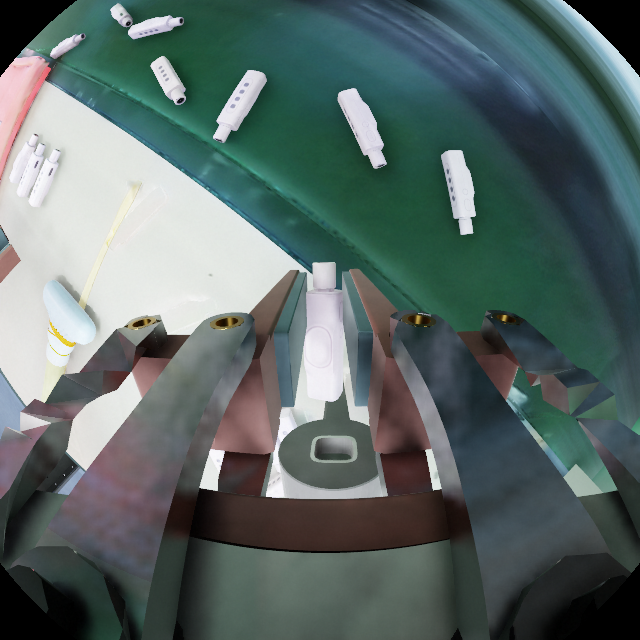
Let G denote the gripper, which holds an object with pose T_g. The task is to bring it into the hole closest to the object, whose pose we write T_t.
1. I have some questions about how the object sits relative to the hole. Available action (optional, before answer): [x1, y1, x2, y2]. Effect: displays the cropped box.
[230, 230, 510, 510]
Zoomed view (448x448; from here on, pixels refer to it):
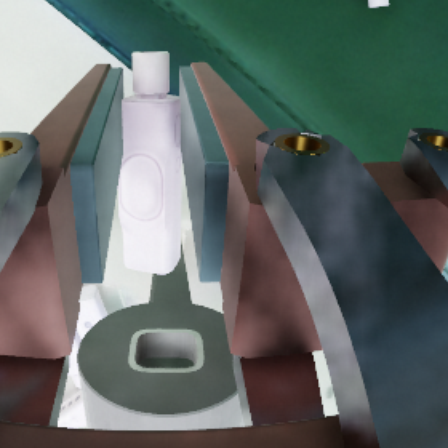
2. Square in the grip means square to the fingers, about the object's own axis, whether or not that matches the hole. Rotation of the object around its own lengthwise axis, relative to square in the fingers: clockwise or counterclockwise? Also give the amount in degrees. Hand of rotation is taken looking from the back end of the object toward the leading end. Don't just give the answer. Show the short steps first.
Across its leading end, its midline runs from (129, 258) to (176, 266)
Square in the fingers, that would run from (127, 262) to (178, 262)
So it's rolled about 20° clockwise
=> Clockwise, 20 deg
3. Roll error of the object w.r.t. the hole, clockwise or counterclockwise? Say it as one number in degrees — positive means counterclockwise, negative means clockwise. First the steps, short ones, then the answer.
Across its leading end, its midline runs from (129, 258) to (176, 266)
Matched to the hole, that would run from (127, 262) to (178, 262)
So it's rolled about 18° clockwise
=> -18
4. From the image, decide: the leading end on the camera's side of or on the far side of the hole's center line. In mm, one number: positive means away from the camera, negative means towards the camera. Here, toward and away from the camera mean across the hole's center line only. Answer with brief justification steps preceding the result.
Leading end at (152, 262), hole at (166, 349)
Gap along the axis ≈ 21.1 mm
Pushed straight in, it lands at (153, 322)
Its miss has a component of 27.1 px away from the camera
Scale that way ≈ 2.14 px/mm
Offset = 27.1 / 2.14 = 12.7 mm
=> 12.7
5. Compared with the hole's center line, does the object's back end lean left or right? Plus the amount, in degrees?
0 deg
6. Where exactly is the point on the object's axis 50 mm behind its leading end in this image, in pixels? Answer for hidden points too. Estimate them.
(150, 79)
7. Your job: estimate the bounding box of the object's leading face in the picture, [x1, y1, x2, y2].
[124, 249, 180, 276]
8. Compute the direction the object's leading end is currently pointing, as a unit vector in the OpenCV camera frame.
[0.02, 0.97, 0.25]
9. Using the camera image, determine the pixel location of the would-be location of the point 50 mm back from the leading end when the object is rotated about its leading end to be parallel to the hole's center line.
(149, 79)
